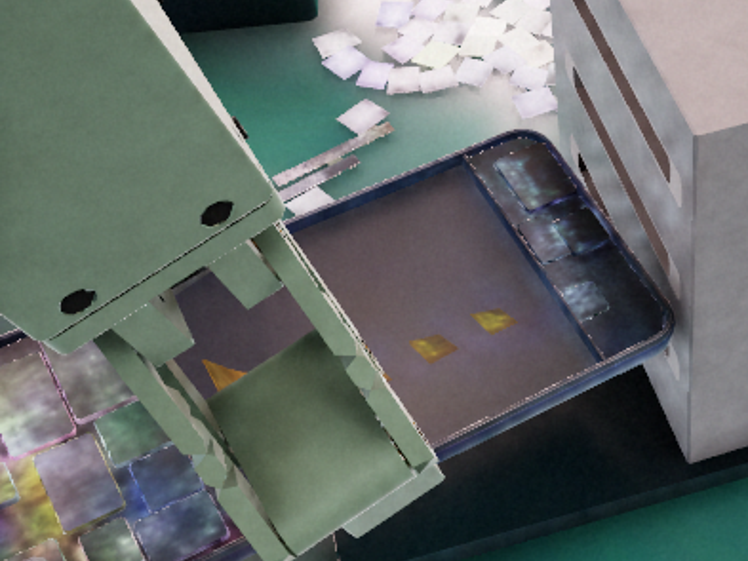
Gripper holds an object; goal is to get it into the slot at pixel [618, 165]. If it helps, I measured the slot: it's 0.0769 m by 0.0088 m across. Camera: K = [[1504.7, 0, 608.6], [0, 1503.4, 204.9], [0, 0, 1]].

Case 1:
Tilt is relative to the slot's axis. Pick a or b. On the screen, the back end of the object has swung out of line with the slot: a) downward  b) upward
a
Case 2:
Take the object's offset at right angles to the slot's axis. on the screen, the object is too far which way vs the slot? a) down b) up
a
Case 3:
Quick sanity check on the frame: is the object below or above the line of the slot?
Below
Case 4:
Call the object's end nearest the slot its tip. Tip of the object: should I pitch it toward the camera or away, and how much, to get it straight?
Toward, 12°
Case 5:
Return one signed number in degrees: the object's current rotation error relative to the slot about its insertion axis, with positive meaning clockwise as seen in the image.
10
